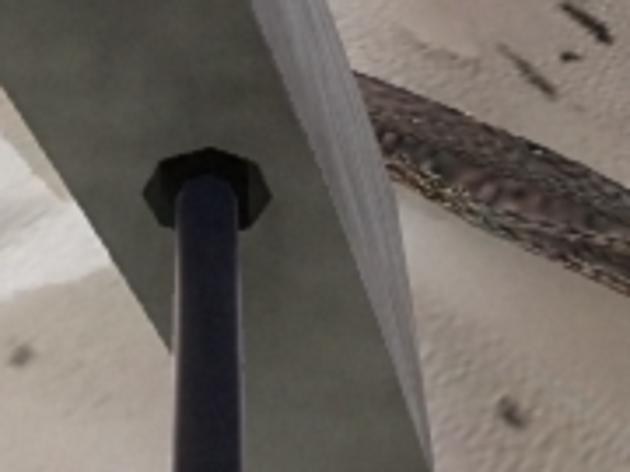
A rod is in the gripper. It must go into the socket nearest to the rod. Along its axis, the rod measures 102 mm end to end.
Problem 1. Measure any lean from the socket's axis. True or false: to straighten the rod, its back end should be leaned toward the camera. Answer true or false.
false
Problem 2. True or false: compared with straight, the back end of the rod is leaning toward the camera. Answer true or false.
true
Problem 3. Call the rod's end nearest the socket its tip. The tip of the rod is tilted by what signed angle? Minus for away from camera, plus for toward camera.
-7.4°
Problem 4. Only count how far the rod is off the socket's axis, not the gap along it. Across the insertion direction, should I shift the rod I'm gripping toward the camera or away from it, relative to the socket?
I should shift it away from the camera.
